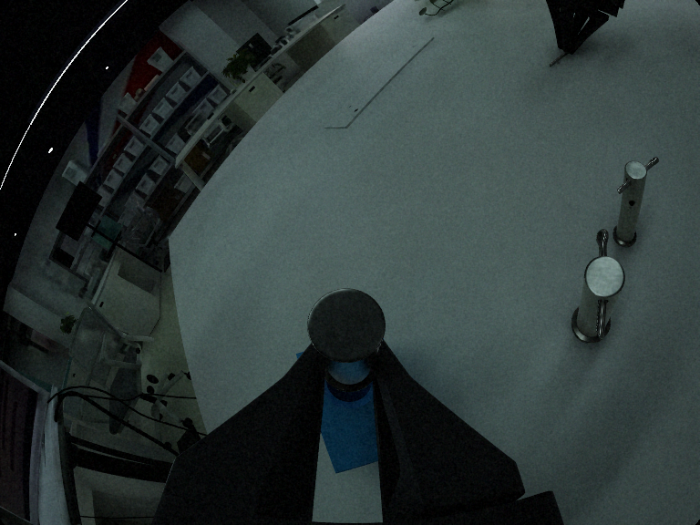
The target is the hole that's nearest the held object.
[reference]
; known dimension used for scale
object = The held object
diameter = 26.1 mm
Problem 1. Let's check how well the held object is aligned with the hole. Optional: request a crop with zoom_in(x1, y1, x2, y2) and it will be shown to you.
zoom_in(270, 310, 440, 480)
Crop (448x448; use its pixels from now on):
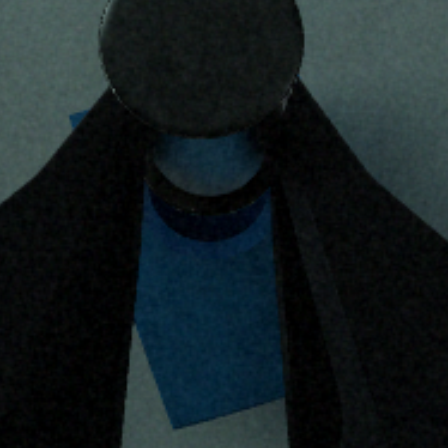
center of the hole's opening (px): (209, 187)
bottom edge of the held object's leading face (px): (209, 216)
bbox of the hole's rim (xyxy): [135, 114, 284, 259]
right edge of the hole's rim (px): (284, 186)
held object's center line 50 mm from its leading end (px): (203, 73)
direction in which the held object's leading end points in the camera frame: [0.01, 0.47, 0.88]
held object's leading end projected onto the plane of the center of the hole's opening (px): (209, 143)
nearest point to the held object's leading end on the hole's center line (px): (210, 189)
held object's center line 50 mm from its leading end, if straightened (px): (212, 129)
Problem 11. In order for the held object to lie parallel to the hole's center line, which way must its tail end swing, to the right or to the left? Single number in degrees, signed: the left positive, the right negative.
-1
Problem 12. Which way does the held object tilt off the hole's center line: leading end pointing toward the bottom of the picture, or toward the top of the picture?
down
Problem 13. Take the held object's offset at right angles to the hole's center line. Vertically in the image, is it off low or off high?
High
